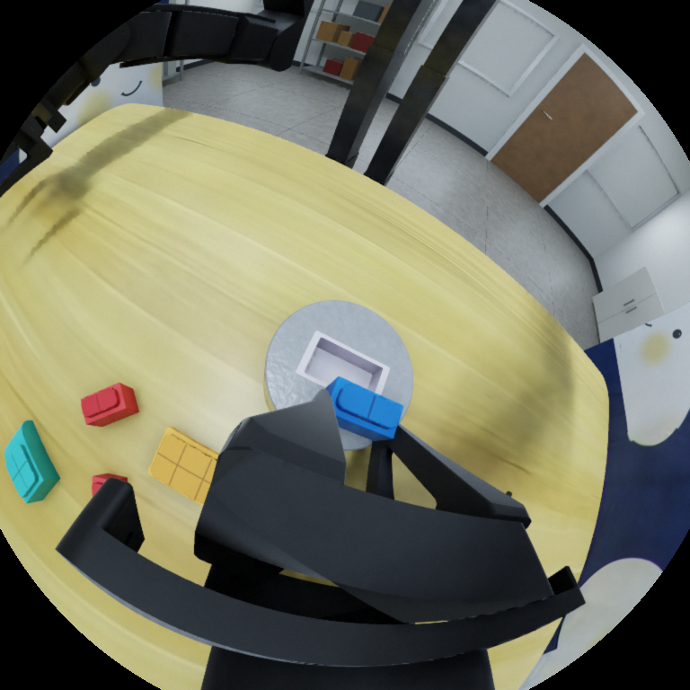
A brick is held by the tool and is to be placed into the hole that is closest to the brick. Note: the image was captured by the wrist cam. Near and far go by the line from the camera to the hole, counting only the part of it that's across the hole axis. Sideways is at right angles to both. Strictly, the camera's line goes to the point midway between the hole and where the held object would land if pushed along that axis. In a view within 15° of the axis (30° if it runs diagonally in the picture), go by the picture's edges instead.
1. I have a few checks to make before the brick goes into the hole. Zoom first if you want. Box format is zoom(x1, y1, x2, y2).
zoom(230, 300, 500, 570)
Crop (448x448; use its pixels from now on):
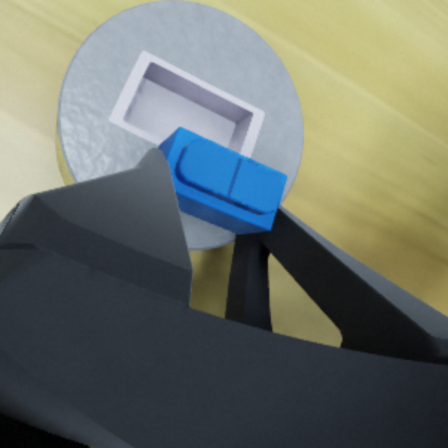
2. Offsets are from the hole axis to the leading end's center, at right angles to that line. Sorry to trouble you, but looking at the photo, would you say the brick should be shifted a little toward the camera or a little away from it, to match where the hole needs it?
away
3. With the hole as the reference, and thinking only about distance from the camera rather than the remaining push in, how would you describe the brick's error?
Closer to the camera than the target
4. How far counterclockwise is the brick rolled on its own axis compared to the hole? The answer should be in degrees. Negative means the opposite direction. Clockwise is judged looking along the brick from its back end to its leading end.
+1
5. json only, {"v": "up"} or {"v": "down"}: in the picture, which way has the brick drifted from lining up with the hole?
{"v": "down"}
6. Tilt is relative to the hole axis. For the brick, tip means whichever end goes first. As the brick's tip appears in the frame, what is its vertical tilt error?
Tip tilted down
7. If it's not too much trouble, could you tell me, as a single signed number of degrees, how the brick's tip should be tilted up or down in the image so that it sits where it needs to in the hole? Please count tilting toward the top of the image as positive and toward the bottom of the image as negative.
+2°
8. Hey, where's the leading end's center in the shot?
(200, 190)
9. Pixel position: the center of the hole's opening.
(191, 116)
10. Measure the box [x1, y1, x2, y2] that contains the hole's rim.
[122, 60, 254, 172]
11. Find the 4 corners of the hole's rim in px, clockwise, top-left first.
(150, 60), (254, 113), (233, 172), (122, 120)
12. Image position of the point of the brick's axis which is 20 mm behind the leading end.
(228, 179)
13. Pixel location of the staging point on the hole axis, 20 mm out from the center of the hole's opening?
(215, 97)
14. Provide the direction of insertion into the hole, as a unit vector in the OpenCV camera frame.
[-0.30, 0.33, 0.89]
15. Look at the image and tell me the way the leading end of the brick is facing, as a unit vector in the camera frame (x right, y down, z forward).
[-0.31, 0.37, 0.88]
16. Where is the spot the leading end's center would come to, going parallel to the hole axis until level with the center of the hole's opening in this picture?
(196, 191)
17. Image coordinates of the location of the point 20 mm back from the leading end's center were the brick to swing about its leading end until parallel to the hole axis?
(227, 182)
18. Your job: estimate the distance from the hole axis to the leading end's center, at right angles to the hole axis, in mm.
22.5 mm
